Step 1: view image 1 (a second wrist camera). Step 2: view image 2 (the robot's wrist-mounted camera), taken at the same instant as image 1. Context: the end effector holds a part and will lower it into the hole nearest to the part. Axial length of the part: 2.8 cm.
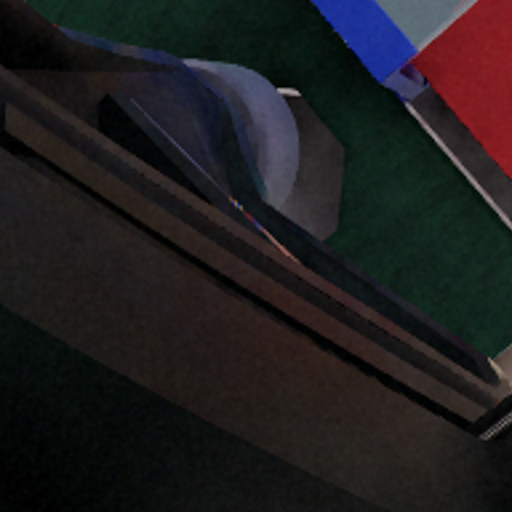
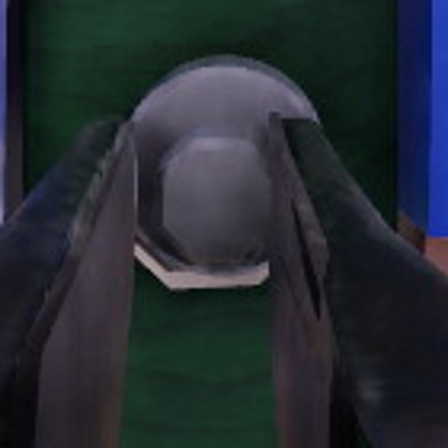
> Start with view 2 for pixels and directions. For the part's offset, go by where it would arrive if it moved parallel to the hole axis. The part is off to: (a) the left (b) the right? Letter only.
b
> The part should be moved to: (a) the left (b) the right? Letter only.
a
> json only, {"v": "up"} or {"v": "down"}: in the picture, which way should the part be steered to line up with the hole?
{"v": "down"}
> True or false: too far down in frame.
False
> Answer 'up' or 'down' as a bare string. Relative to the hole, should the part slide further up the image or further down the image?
down
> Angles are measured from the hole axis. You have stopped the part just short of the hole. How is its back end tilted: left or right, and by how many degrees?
Left, 8°
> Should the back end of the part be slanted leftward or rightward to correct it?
It should be slanted rightward.
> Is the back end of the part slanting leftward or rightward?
It slants leftward.
